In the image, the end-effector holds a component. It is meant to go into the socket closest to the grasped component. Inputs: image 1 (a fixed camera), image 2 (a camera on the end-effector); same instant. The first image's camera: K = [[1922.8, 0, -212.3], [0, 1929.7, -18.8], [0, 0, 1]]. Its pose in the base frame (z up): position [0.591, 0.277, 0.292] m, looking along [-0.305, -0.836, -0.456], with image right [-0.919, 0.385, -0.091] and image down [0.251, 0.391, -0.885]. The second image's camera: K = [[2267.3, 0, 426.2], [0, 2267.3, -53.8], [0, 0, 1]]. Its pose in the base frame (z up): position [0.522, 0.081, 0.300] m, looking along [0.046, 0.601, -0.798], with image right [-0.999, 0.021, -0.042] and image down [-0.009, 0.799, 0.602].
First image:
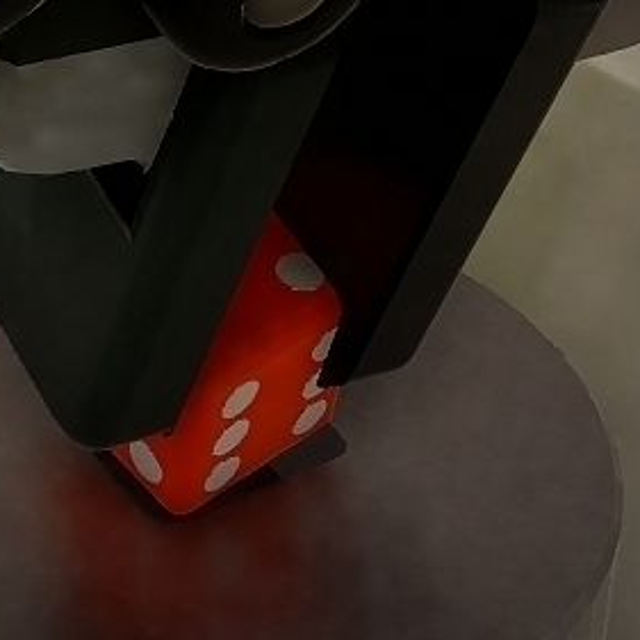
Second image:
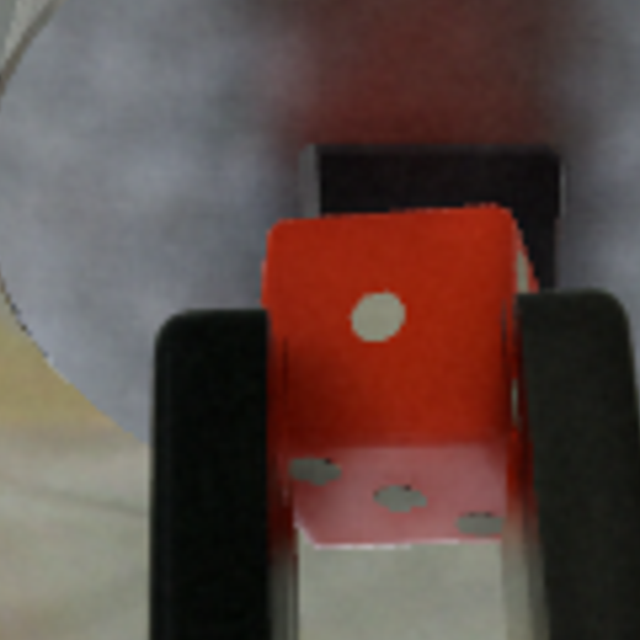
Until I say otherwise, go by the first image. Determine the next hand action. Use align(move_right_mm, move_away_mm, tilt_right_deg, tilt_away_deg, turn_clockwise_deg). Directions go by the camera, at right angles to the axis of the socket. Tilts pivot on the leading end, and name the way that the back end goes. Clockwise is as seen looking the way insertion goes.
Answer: align(0.8, 0.7, -7, 13, 10)
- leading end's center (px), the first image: (182, 400)
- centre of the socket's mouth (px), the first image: (192, 419)
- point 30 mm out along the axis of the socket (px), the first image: (195, 62)
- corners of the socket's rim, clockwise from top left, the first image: (38, 391), (224, 324), (357, 450), (157, 528)
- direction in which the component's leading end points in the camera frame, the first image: [0.01, 0.75, 0.66]
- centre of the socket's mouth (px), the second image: (432, 239)
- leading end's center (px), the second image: (414, 267)
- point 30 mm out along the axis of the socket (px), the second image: (409, 639)
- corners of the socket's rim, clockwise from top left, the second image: (295, 141), (564, 144), (560, 332), (309, 328)
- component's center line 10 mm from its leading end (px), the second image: (404, 412)
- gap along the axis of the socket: 2 mm
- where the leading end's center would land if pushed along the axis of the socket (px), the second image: (416, 241)
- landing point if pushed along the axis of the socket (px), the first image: (182, 425)
